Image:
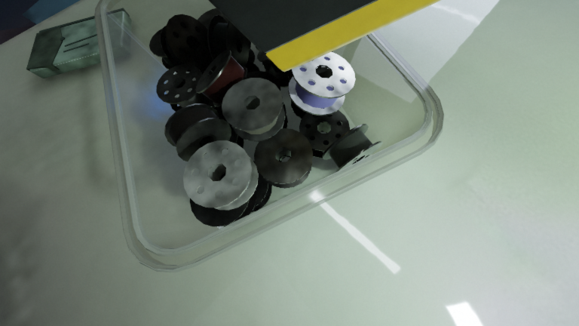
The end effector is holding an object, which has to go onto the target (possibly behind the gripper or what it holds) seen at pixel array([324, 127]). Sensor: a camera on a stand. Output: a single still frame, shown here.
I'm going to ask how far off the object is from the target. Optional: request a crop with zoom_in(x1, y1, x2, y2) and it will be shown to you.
zoom_in(240, 50, 390, 200)
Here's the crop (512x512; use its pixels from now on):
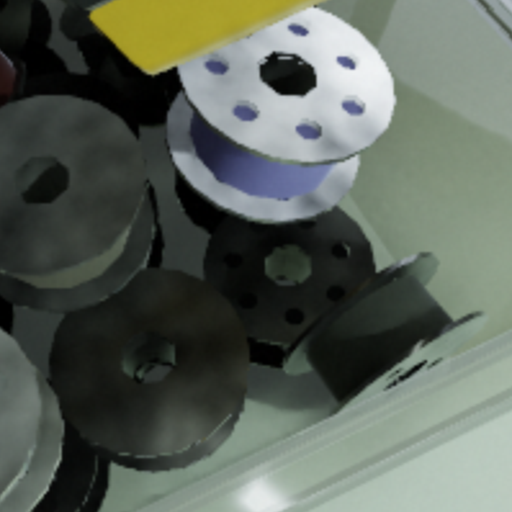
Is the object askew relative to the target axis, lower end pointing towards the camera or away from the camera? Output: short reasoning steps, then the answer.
If it were straight, the object would be seen about 40° from end-on
It's seen about 47° from end-on
Its top leans 47 - 40 = 7° away from the camera, so its lower end points towards the camera
=> towards
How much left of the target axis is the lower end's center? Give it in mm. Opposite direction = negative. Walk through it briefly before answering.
Lower end at [262, 143], target at [288, 265]
Gap along the axis ≈ 13.6 mm
Pushed straight on, it lands at [256, 217]
Its miss has a component of 38.5 px left
Scale that way ≈ 8.08 px/mm
Offset = 38.5 / 8.08 = 4.8 mm
=> 4.8
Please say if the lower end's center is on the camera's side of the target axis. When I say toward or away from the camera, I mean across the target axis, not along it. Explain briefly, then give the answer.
Lower end at [262, 143], target at [288, 265]
Gap along the axis ≈ 13.6 mm
Pushed straight on, it lands at [256, 217]
Its miss has a component of 44.6 px away from the camera
Scale that way ≈ 7.0 px/mm
Offset = 44.6 / 7.0 = 6.4 mm
=> no
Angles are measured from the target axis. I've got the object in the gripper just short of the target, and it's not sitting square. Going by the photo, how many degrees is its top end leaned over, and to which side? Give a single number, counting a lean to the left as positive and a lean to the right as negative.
-12°
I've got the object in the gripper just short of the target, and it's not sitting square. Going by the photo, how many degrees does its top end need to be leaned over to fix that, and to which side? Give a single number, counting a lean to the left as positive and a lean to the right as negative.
12°
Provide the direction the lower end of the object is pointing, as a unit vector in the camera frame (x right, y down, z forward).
[-0.14, 0.39, 0.91]
